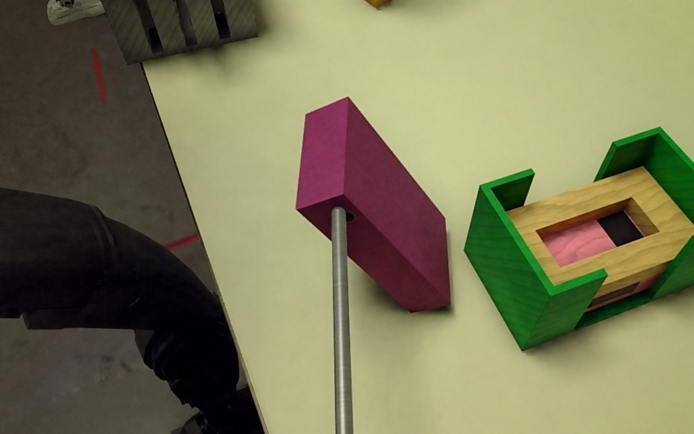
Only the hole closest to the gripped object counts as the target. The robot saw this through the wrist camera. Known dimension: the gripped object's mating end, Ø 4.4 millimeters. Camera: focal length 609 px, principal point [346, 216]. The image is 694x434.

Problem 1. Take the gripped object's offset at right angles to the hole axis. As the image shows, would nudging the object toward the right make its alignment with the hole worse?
No
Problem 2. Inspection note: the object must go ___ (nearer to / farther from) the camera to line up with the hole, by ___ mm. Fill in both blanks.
Farther from, 6.7 mm
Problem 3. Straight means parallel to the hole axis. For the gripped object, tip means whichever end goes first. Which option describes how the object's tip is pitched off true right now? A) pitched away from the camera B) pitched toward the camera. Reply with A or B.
A
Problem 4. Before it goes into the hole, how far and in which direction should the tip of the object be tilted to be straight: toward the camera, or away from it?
2° toward the camera
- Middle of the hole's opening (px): [346, 217]
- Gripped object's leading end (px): [338, 208]
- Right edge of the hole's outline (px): [354, 217]
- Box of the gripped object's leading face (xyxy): [331, 204, 345, 212]
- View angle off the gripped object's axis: 52°
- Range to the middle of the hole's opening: 19.4 cm
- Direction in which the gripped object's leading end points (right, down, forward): [-0.03, -0.79, 0.61]
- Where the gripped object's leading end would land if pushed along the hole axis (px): [338, 204]
